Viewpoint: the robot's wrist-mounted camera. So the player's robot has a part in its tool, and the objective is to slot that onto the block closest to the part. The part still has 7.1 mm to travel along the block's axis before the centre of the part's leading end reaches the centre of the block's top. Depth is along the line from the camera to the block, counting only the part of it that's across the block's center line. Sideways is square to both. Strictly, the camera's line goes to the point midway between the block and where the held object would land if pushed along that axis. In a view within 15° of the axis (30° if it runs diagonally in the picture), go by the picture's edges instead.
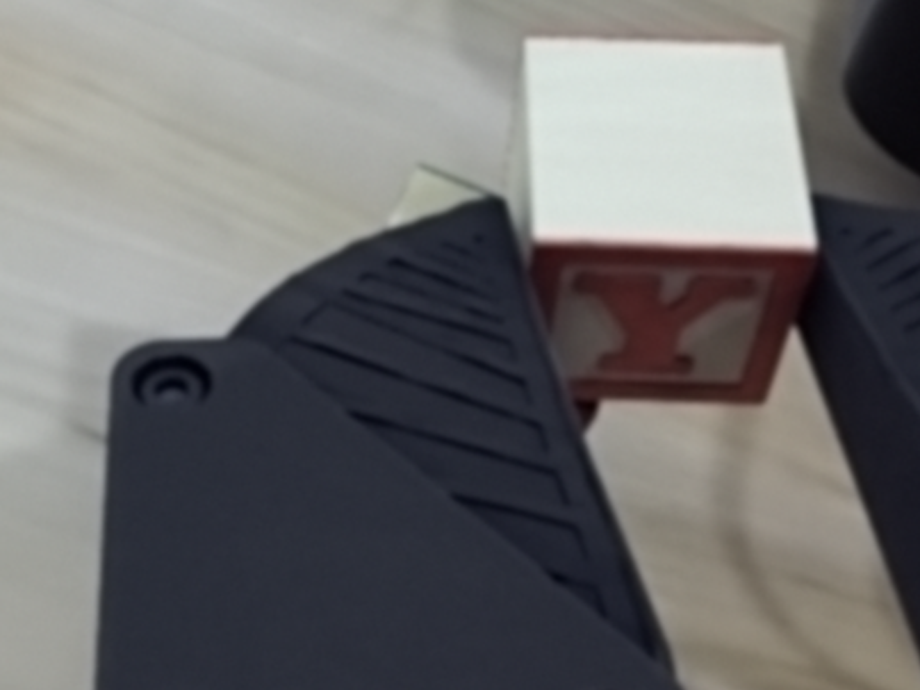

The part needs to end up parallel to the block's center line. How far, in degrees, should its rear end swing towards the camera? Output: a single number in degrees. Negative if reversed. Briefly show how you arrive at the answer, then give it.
If it were straight, the part would be seen about 50° from end-on
It's seen about 37° from end-on
Its rear end leans 50 - 37 = 13° towards the camera, so its lower end points away from the camera
=> -13
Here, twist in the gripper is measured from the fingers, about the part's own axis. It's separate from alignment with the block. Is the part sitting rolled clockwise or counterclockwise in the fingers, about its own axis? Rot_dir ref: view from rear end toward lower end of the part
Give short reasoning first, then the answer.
Across its lower end, its midline runs from (506, 291) to (750, 298)
Square in the fingers, that would run from (506, 299) to (748, 290)
So it's rolled about 5° clockwise
=> clockwise
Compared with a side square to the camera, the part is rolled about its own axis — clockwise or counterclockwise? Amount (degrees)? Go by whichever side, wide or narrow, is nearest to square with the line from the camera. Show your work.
Across its lower end, its midline runs from (506, 291) to (750, 298)
Square to the camera, that would run from (508, 267) to (750, 323)
So it's rolled about 14° counterclockwise
=> 14 deg counterclockwise
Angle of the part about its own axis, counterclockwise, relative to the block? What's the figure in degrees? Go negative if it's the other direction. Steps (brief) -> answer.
Across its lower end, its midline runs from (506, 291) to (750, 298)
Matched to the block, that would run from (508, 269) to (750, 321)
So it's rolled about 13° counterclockwise
=> +13
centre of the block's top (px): (503, 281)
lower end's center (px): (628, 294)
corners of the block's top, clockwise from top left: (415, 160), (627, 245), (600, 414), (366, 321)
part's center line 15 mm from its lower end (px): (645, 217)
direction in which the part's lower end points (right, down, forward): [0.00, 0.65, 0.76]
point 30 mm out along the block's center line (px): (599, 106)
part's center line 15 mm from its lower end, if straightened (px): (680, 209)
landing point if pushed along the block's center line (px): (604, 332)
